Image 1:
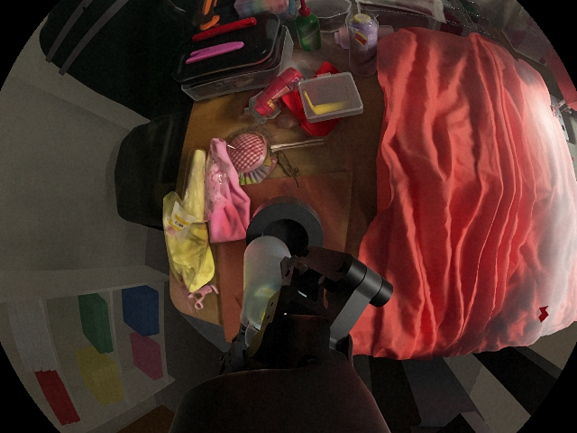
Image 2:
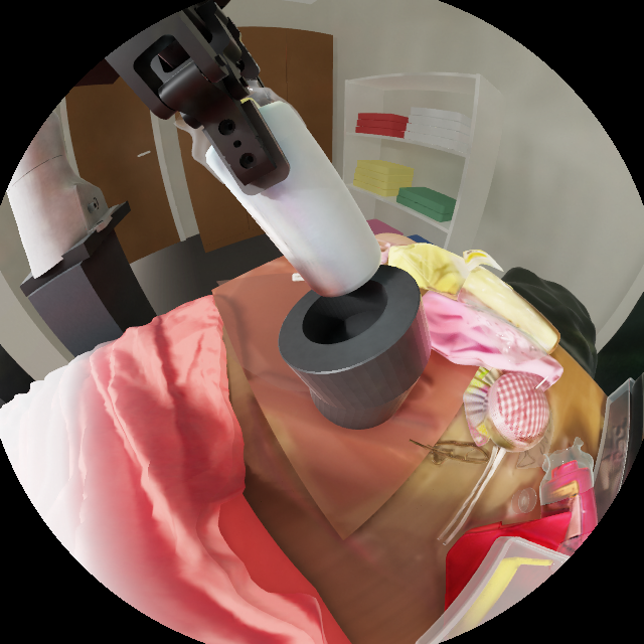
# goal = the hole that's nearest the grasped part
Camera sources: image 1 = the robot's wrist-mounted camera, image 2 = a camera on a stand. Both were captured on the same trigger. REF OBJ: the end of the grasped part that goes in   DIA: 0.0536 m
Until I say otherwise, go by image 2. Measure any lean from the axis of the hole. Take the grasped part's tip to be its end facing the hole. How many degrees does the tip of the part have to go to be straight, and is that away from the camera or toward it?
8°, toward the camera
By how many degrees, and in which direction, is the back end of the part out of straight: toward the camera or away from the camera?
8°, toward the camera
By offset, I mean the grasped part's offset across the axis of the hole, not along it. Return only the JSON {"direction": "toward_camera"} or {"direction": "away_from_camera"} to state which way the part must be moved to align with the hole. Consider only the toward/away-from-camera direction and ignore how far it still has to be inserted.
{"direction": "toward_camera"}
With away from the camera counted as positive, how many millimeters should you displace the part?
-21.5 mm
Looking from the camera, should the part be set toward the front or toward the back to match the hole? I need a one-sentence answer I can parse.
It should be set toward the front.
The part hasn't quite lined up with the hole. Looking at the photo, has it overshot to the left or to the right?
It has overshot to the right.
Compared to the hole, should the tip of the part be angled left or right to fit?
Left.
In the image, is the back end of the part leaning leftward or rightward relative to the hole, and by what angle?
Leftward, 6°
